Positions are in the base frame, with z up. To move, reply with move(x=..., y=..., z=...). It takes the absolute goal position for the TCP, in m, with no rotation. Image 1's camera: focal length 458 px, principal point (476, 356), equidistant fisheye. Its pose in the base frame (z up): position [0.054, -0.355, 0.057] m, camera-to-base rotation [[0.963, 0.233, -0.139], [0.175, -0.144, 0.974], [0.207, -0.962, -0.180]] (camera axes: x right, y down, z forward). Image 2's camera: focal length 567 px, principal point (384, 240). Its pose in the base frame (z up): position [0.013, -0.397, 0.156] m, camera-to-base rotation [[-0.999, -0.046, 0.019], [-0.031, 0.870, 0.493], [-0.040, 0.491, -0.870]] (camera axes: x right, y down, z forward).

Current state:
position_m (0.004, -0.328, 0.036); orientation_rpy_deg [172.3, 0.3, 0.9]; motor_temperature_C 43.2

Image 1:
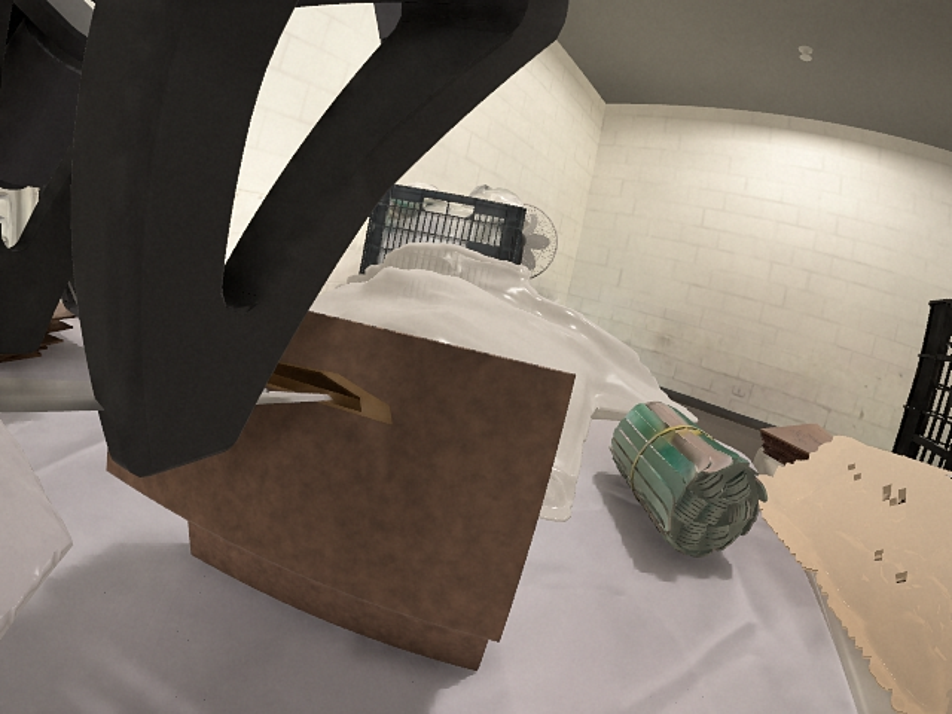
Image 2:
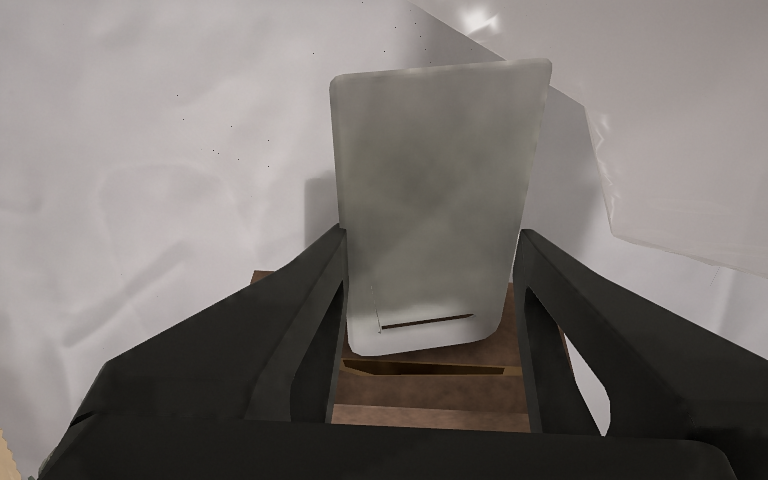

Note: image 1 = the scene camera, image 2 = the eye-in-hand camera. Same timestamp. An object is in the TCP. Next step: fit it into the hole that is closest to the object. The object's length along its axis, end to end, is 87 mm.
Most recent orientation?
[172.3, 0.3, 0.9]

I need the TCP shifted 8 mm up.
move(x=0.004, y=-0.328, z=0.044)

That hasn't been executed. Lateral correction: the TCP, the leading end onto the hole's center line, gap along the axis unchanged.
move(x=0.004, y=-0.327, z=0.041)
